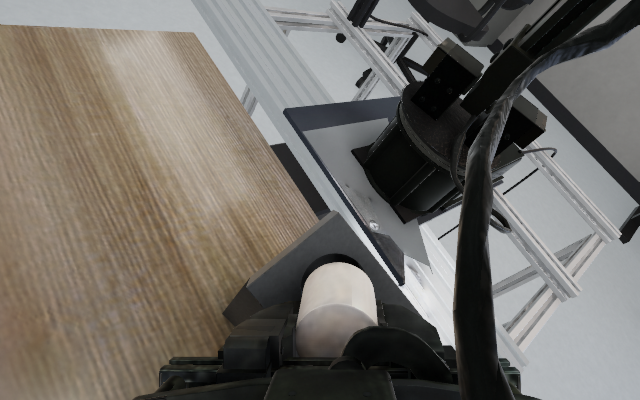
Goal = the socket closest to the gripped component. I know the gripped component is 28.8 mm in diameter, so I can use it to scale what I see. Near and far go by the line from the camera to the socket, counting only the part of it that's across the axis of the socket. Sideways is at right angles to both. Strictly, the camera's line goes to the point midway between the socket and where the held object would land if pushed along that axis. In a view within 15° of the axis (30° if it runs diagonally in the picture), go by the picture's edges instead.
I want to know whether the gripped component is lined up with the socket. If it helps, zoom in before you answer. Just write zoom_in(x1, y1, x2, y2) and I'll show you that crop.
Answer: zoom_in(260, 220, 400, 360)
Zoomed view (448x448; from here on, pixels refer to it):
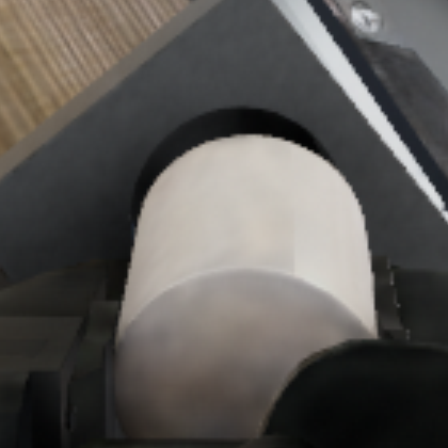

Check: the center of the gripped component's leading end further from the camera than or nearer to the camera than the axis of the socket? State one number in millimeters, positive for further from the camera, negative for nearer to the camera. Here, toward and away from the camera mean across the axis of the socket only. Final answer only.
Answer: -1

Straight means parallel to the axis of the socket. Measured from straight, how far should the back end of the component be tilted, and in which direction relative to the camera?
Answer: 10.5°, toward the camera

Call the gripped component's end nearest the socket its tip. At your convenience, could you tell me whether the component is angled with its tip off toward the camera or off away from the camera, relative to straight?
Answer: Toward

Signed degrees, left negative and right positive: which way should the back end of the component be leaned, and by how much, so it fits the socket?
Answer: +13.2°

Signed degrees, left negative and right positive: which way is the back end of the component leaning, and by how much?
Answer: -13.2°
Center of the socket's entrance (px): (239, 215)
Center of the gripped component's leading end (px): (251, 237)
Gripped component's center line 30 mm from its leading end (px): (248, 386)
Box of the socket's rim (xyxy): [130, 107, 346, 322]
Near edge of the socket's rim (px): (194, 117)
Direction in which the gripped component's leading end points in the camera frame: [0.06, -0.28, 0.96]
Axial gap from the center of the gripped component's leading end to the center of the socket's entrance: 13 mm
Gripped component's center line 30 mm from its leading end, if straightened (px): (288, 316)
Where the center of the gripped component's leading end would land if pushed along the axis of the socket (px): (238, 210)
